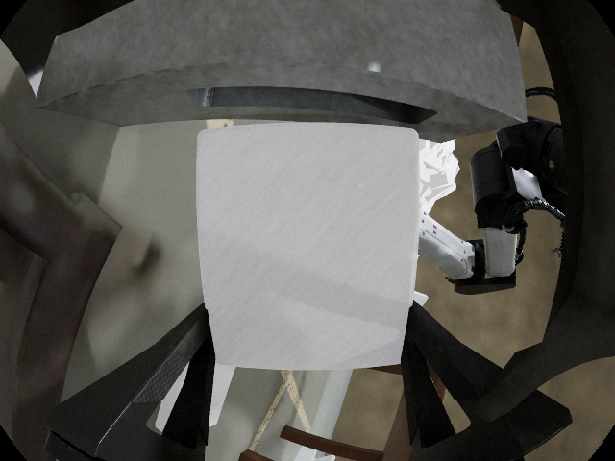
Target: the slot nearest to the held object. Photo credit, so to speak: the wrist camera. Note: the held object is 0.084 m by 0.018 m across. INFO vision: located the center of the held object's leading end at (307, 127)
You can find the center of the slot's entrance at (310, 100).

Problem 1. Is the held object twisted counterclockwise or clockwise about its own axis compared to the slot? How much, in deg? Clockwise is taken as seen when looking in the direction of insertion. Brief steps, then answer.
Across its leading end, its midline runs from (205, 133) to (410, 132)
Matched to the slot, that would run from (205, 133) to (410, 132)
So it's rolled about 0°
So: 0°

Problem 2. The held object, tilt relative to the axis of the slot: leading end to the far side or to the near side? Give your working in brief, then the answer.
Leading end at (307, 127)
50 mm back along its center line: (308, 256)
If it were straight, that would be at (296, 254)
The difference has a component of 2.1 px to the near side
At about 0.7 px/mm, that's 2.1 / 0.7 = 3.0 mm
Its back end leans asin(3.0 / 50) = 3° that way, so its leading end points to the far side
So: far side

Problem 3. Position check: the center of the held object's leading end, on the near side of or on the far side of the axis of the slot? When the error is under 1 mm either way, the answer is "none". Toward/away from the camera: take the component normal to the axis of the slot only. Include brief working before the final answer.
Leading end at (307, 127), slot at (310, 100)
Gap along the axis ≈ 7.8 mm
Pushed straight in, it lands at (309, 108)
Its miss has a component of 8.4 px to the far side
Scale that way ≈ 0.83 px/mm
Offset = 8.4 / 0.83 = 10.1 mm
So: far side

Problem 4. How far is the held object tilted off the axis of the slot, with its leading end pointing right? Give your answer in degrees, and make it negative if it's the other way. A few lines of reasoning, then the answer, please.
Leading end at (307, 127)
50 mm back along its center line: (308, 256)
If it were straight, that would be at (296, 254)
The difference has a component of 11.6 px right
At about 2.54 px/mm, that's 11.6 / 2.54 = 4.6 mm
Its back end leans asin(4.6 / 50) = 5° that way, so its leading end points left
So: -5

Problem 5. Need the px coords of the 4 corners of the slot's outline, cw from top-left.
(180, 90), (440, 112), (415, 125), (204, 107)
